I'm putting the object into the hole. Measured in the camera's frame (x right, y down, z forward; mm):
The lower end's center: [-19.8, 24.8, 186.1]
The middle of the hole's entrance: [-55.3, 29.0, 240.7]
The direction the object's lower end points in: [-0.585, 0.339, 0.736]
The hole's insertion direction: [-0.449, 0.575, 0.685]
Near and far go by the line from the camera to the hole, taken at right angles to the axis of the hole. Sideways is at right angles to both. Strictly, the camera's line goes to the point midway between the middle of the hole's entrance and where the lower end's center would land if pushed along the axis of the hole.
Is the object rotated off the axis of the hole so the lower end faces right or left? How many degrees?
Left, 14 degrees

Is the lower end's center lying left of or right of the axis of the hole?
Right

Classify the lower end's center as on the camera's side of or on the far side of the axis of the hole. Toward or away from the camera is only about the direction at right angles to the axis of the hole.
Camera's side

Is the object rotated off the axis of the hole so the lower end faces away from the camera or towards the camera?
Away
